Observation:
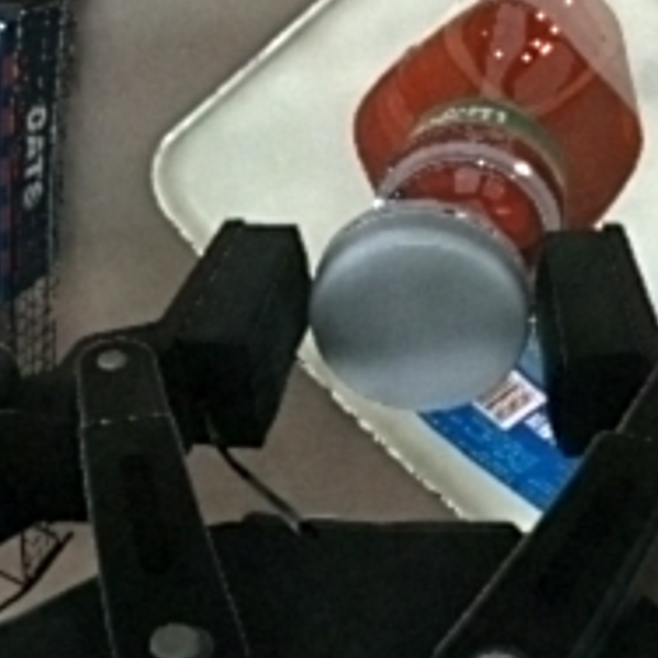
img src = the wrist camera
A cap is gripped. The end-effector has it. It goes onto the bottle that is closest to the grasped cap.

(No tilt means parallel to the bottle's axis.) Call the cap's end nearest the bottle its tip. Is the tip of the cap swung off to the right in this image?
No.
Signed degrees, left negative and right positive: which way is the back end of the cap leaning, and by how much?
+7°
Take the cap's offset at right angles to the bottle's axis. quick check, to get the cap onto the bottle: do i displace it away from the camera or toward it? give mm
toward the camera, 2.3 mm
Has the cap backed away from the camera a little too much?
Yes
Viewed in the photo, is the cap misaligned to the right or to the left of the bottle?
Left
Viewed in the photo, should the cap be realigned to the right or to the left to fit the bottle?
Right
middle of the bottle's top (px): [455, 258]
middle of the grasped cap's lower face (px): [422, 296]
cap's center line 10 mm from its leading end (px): [418, 324]
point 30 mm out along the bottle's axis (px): [430, 330]
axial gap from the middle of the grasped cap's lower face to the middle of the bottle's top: 0.0152 m
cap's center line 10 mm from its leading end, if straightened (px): [412, 321]
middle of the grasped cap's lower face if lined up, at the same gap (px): [443, 292]
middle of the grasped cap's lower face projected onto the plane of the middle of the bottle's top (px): [435, 262]
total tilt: 7 deg
